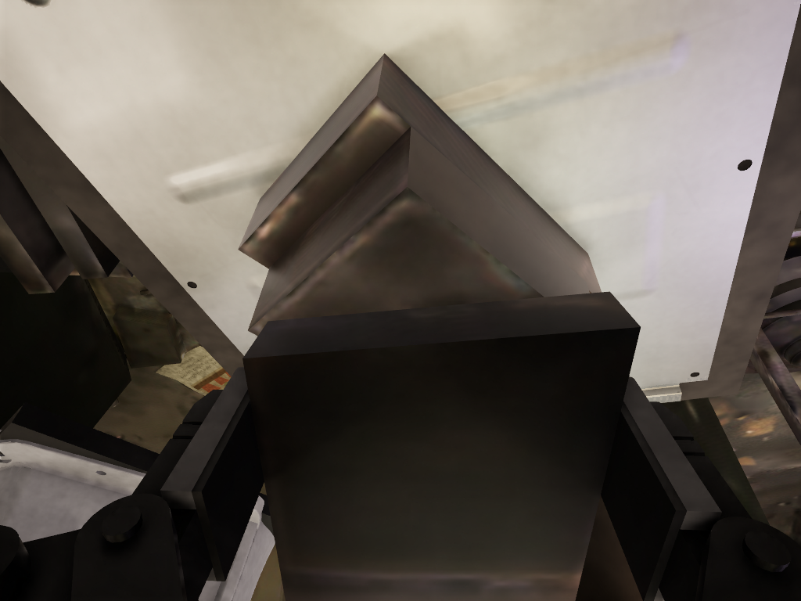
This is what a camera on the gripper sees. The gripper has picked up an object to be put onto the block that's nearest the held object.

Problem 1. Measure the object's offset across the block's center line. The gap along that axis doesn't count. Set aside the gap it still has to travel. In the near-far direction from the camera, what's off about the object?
It's too near the camera.

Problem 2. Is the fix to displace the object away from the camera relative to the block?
Yes

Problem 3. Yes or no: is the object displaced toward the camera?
Yes

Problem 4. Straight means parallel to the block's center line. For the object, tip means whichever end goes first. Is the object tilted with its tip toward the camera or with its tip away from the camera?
It's tilted 22° with its tip away from the camera.

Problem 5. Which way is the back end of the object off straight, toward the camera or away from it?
Toward the camera, by 22°.
